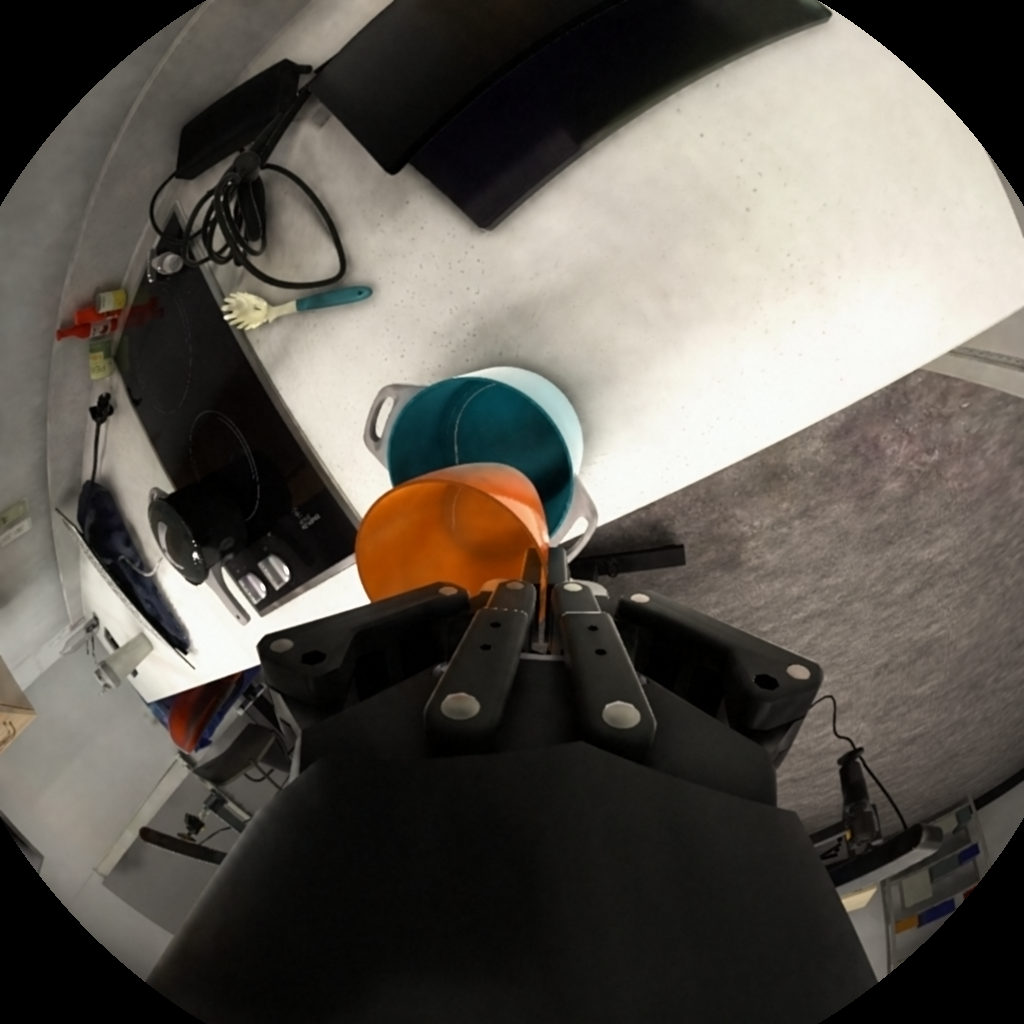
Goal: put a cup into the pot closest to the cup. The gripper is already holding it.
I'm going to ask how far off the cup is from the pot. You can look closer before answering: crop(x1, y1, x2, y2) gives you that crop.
crop(250, 320, 700, 770)
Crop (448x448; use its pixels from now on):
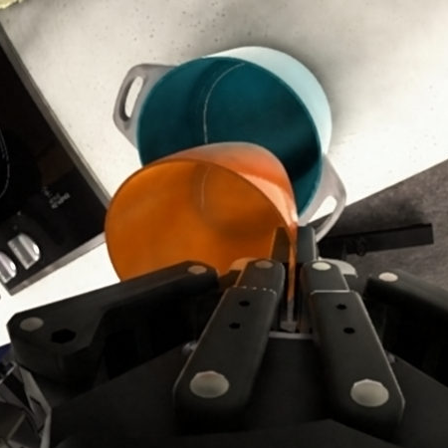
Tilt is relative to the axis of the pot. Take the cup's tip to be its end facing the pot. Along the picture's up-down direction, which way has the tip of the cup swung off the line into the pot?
Downward
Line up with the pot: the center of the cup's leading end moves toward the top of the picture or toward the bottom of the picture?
up
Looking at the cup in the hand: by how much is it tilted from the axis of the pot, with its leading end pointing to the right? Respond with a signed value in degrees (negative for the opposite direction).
-3
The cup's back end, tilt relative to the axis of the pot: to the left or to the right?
right
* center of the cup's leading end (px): (244, 185)
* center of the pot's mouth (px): (222, 155)
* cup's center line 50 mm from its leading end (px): (216, 224)
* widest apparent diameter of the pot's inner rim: 190 px
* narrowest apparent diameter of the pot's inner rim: 166 px
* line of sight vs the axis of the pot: 30°
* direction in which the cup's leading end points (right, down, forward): [0.21, -0.35, 0.91]
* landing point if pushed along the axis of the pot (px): (250, 177)
